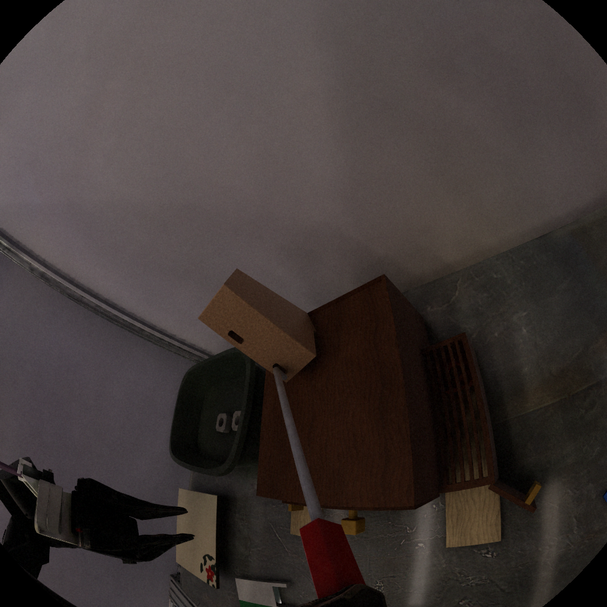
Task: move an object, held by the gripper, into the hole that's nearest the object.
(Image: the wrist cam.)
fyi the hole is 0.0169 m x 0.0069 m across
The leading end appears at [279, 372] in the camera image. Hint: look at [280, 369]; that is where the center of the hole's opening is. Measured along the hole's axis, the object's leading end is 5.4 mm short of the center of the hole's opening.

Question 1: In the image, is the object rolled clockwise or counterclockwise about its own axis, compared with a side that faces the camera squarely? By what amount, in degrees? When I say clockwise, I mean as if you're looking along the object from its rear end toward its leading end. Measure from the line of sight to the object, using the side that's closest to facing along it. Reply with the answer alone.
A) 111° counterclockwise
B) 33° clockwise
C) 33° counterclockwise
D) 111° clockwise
C

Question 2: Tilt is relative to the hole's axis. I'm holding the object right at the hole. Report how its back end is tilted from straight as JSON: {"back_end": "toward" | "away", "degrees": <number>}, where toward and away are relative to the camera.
{"back_end": "toward", "degrees": 10}

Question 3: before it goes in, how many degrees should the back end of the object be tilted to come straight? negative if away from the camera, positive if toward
-10°

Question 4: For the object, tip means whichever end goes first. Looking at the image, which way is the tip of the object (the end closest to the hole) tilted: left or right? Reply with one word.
left

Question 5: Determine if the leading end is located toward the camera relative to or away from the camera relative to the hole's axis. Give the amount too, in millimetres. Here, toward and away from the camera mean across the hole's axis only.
0 mm

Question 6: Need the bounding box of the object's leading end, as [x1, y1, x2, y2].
[273, 366, 286, 377]

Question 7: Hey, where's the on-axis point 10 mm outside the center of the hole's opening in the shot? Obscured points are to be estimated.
[279, 375]

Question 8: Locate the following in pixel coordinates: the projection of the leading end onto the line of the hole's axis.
[279, 372]

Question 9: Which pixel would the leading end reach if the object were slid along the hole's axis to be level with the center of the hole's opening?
[280, 369]
